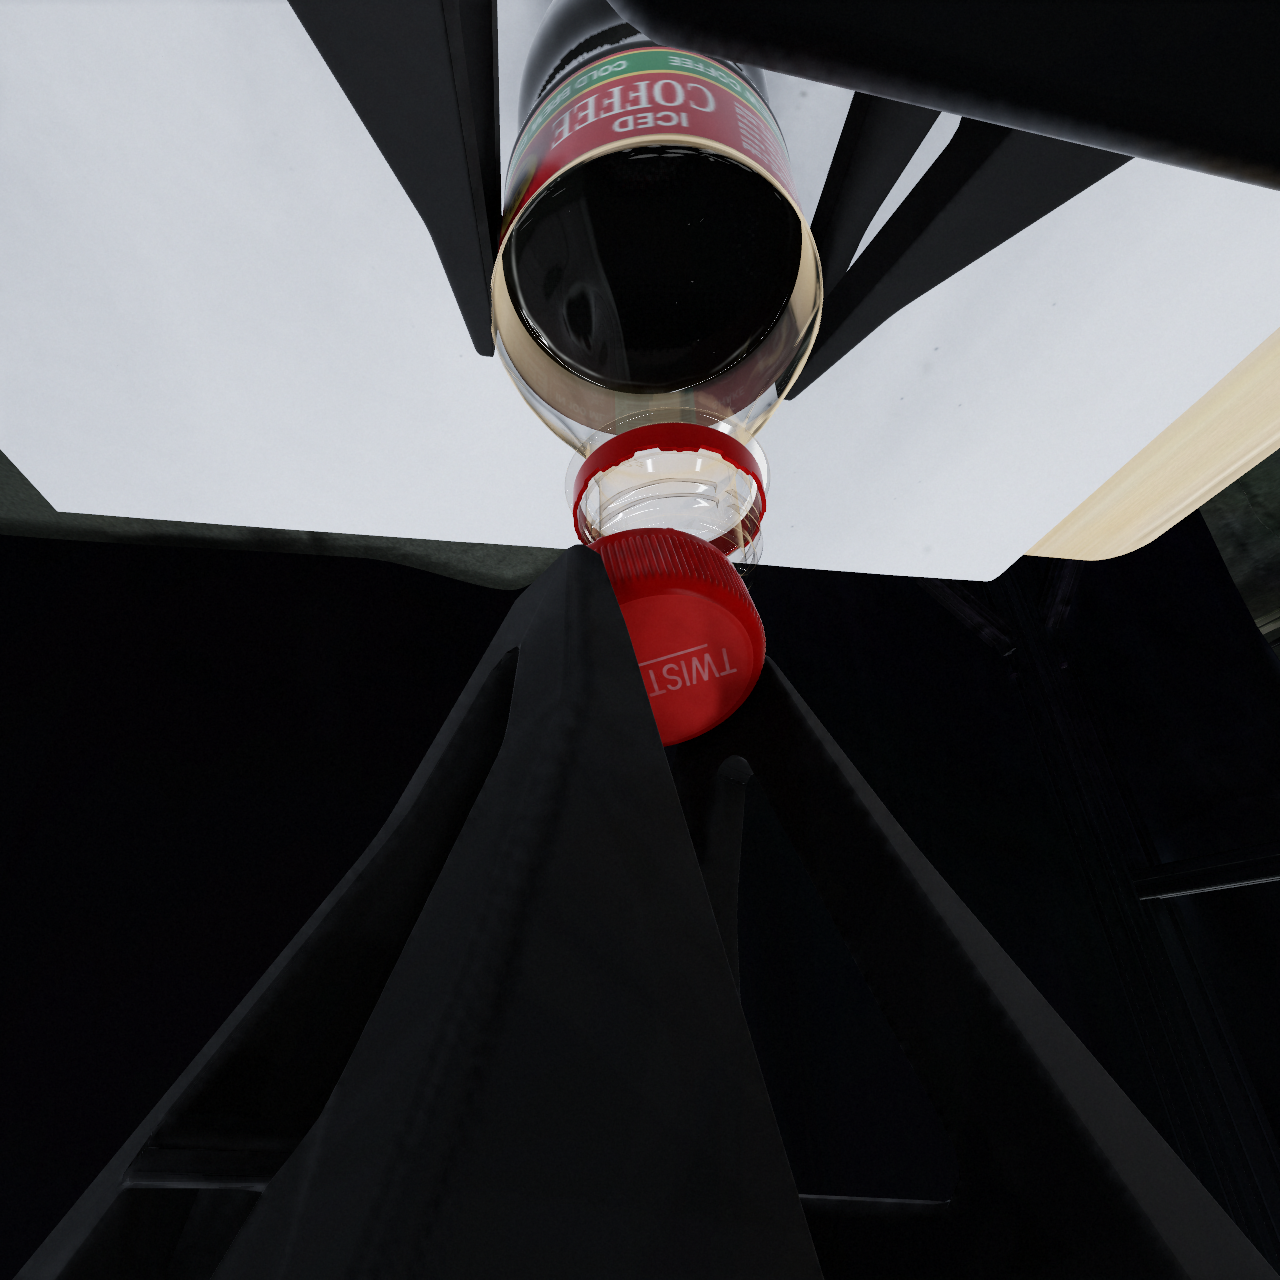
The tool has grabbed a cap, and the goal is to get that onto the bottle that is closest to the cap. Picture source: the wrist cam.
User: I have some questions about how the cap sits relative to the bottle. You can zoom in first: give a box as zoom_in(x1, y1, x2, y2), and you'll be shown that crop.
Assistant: zoom_in(400, 380, 880, 860)
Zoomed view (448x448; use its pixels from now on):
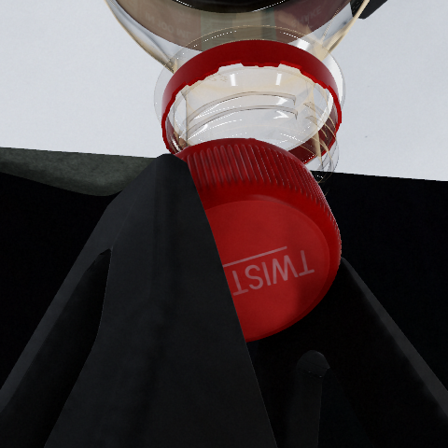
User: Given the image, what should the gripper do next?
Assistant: Tilt the cap's back end 9° left and 22° away from the camera, pivoting on its leading end. Shift the cap 4.8 mm right. Then push it straight on.
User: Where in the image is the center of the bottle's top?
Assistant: (254, 184)
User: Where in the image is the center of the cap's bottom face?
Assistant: (226, 223)
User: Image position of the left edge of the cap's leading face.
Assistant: (128, 237)
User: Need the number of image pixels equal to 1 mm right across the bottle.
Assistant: 6.3
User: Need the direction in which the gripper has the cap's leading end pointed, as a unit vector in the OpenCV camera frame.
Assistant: [-0.16, -0.61, 0.78]
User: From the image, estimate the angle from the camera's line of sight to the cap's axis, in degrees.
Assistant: 37°
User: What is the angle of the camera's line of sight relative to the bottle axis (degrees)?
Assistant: 55°
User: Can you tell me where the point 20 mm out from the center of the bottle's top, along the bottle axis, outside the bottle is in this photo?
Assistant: (262, 300)
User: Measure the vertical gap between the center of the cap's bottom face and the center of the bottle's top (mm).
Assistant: 6.9 mm
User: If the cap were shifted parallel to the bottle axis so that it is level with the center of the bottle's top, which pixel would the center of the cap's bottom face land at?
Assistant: (224, 186)
